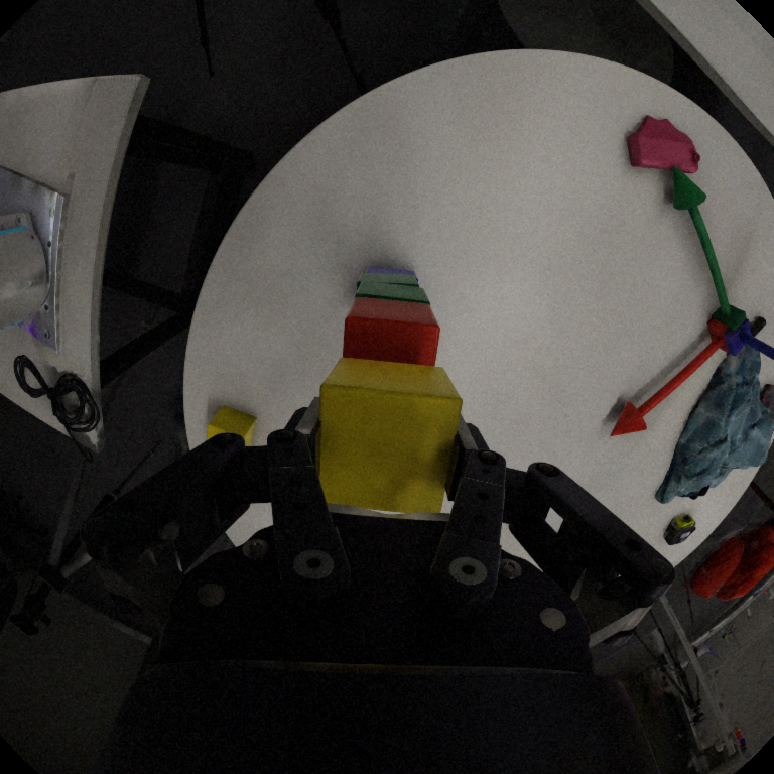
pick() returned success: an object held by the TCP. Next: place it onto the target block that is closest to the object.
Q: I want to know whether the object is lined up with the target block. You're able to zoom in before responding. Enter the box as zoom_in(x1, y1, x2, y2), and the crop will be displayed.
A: zoom_in(200, 260, 530, 590)
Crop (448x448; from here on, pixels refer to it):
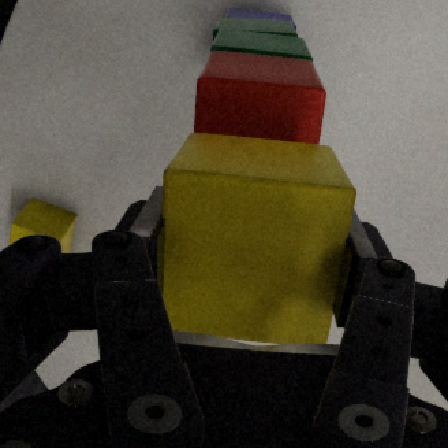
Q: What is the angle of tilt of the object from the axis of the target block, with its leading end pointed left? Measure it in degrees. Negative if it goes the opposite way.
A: 0
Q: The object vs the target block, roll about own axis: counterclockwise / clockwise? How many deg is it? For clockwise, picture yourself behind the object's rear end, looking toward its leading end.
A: 0°
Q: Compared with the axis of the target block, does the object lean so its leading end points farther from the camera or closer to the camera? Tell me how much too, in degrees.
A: farther, 10°
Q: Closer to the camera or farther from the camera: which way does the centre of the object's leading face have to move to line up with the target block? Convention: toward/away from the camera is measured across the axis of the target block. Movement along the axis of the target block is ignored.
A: closer
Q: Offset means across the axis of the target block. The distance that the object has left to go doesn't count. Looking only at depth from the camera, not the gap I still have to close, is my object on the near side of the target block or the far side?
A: It's on the far side.
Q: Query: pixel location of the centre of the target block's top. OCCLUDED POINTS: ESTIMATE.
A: (255, 142)
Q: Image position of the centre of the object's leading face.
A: (253, 205)
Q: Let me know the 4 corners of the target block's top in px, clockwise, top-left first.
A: (196, 76), (327, 89), (309, 201), (190, 190)
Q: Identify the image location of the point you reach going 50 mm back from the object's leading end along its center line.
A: (253, 271)
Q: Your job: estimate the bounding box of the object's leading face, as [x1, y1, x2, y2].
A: [180, 130, 332, 272]
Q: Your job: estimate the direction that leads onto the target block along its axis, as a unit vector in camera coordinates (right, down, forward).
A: [0.01, -0.45, 0.89]
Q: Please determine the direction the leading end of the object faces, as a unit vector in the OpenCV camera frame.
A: [0.00, -0.28, 0.96]
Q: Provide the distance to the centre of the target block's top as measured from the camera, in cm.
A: 19.2 cm
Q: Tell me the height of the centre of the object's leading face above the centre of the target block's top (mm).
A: 25.7 mm
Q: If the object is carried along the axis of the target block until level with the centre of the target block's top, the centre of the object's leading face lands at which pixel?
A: (254, 173)
